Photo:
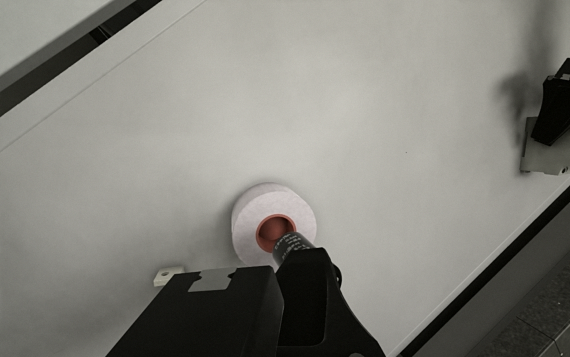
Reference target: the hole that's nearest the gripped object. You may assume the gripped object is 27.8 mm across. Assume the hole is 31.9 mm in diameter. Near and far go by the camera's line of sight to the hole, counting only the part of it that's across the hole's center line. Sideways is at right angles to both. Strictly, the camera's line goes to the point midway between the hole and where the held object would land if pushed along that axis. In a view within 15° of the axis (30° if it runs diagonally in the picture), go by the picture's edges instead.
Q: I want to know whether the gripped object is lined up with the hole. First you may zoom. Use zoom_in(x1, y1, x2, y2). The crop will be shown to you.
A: zoom_in(250, 190, 350, 290)
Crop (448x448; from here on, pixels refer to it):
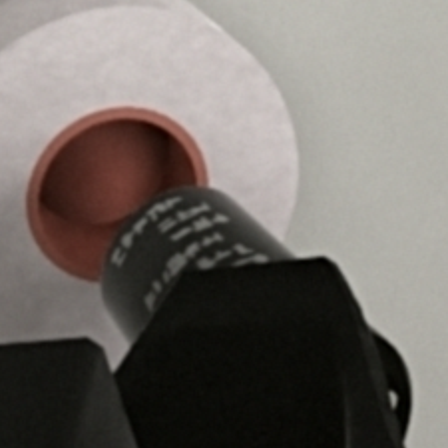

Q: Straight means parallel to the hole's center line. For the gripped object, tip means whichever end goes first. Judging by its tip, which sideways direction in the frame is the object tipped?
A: Left

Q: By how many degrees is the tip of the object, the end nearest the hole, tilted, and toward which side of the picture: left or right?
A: 7° to the left

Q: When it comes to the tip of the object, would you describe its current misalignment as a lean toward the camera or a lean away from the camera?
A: Toward

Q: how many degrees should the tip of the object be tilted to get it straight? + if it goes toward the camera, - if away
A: -5°
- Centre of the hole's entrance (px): (119, 196)
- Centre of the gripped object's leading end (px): (177, 262)
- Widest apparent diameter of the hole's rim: 165 px
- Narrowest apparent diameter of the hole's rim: 147 px
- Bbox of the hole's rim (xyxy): [38, 118, 197, 272]
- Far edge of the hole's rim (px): (152, 260)
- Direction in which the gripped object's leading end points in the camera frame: [-0.40, -0.19, 0.90]
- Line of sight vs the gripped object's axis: 38°
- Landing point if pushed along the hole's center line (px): (133, 183)
